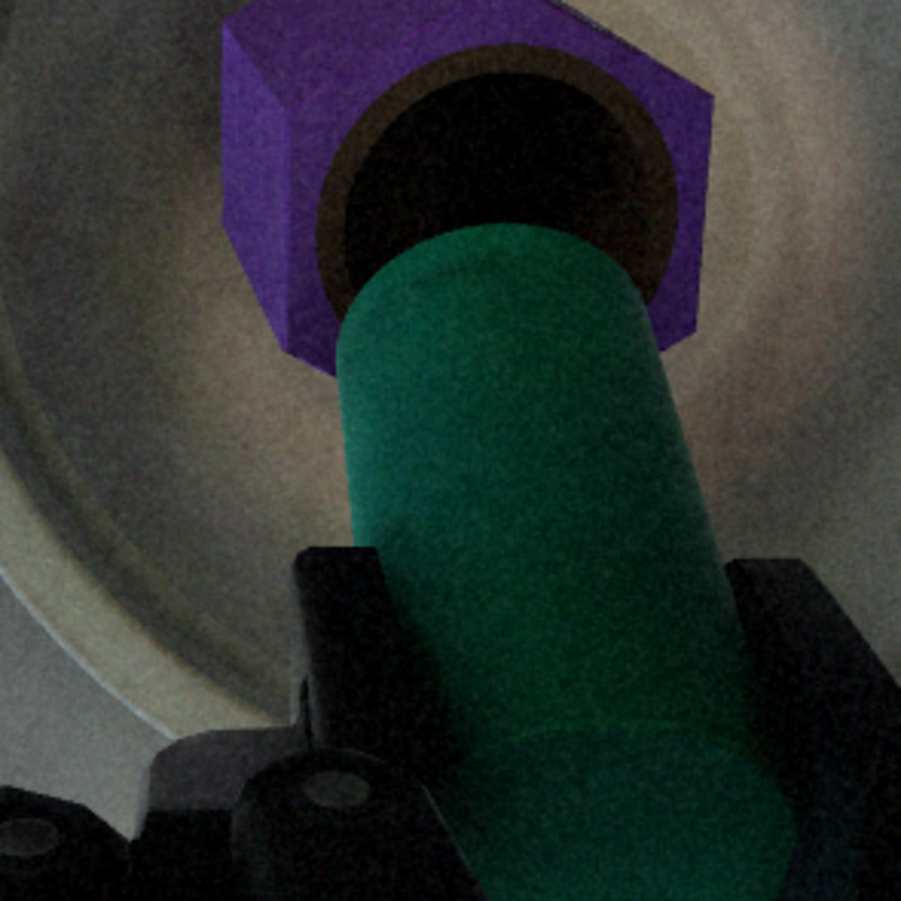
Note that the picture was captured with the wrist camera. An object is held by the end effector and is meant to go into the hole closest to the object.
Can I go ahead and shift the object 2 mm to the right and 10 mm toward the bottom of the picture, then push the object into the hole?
No. That move goes the wrong way. Tilt the object's tail end 6.0° to the right and 18.2° toward the top of the picture, pivoting on its leading end. Move the object 2 mm to the right and 10 mm toward the top of the picture. Then push it straight in.
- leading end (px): [491, 348]
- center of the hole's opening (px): [498, 226]
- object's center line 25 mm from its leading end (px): [528, 532]
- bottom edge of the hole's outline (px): [490, 373]
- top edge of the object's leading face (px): [506, 220]
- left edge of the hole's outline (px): [343, 231]
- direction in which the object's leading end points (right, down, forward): [0.00, -0.60, 0.80]
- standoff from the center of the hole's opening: 7 mm
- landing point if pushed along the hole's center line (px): [471, 322]
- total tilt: 19.2°
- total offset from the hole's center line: 10 mm
